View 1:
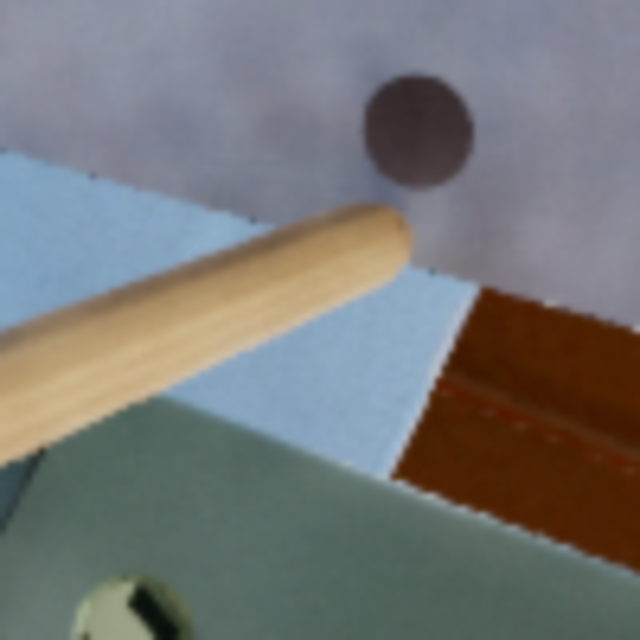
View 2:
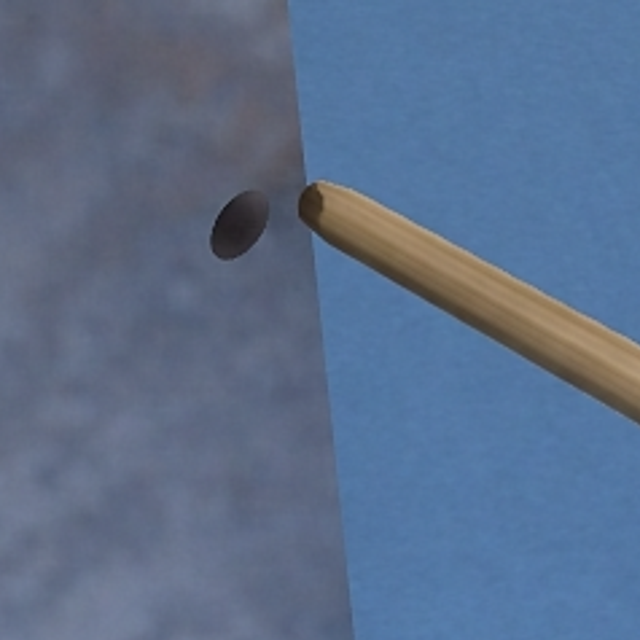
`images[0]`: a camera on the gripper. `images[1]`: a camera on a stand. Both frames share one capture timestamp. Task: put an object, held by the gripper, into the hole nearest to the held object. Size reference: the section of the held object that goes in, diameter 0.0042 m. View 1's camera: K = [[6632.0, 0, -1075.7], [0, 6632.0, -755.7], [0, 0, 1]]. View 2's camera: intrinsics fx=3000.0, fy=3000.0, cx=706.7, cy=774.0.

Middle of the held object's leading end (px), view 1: [384, 236]
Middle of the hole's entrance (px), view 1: [417, 131]
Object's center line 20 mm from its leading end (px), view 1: [234, 298]
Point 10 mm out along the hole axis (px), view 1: [343, 139]
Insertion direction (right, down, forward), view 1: [0.51, 0.08, 0.85]
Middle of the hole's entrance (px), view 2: [240, 225]
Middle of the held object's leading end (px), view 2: [307, 198]
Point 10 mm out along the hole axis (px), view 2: [348, 302]
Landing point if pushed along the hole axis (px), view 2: [294, 188]
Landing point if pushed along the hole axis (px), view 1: [393, 235]
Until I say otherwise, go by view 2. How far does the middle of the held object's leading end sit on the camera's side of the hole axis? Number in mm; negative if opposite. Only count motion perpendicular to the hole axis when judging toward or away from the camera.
-2.7
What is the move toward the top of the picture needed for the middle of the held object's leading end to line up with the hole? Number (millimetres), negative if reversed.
-3.9
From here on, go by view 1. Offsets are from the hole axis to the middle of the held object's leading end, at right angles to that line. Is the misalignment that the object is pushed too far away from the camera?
Yes
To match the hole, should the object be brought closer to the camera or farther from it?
Closer
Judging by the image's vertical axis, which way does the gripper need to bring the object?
Up
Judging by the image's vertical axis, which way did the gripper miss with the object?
Down
